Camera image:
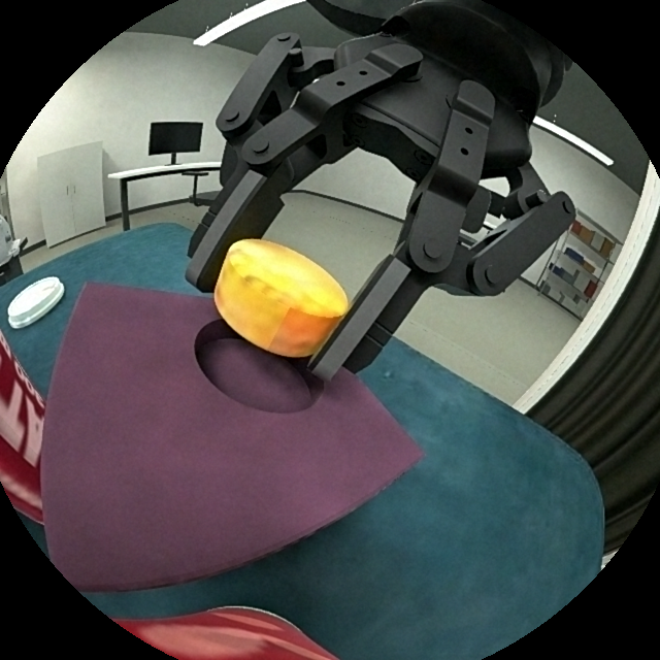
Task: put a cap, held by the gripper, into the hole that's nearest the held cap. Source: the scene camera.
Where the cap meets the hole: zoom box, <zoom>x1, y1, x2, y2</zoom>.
<zoom>130, 230, 390, 490</zoom>
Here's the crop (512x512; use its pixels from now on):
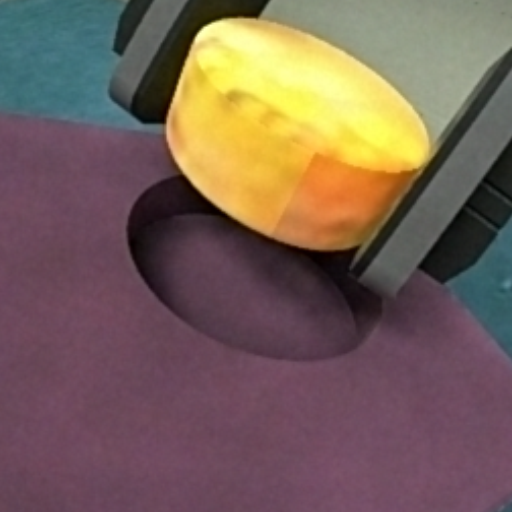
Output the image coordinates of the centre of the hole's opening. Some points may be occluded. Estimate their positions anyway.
(261, 251)
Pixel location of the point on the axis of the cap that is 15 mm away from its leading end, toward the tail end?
(320, 87)
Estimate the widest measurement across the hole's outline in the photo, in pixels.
273 px
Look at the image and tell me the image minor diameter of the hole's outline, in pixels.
163 px
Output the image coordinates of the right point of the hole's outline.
(383, 303)
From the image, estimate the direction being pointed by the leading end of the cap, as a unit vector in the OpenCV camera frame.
[-0.51, 0.71, 0.49]
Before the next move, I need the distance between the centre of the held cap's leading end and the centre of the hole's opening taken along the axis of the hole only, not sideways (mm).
12.4 mm
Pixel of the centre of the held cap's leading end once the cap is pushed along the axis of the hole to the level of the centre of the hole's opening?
(253, 223)
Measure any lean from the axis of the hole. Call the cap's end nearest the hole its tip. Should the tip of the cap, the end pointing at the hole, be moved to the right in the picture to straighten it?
Yes
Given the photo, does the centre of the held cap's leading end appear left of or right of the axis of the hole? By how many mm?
left, 3.1 mm
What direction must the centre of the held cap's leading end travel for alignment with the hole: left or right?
right
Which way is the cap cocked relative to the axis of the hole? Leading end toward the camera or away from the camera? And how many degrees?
away, 8 deg
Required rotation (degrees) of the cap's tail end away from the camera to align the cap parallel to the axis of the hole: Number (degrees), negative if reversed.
8
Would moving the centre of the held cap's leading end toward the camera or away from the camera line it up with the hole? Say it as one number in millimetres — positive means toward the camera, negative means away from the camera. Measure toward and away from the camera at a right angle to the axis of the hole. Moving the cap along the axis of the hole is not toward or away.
6.6
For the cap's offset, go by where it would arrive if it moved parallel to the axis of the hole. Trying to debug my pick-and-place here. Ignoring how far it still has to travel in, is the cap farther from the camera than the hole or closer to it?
Farther
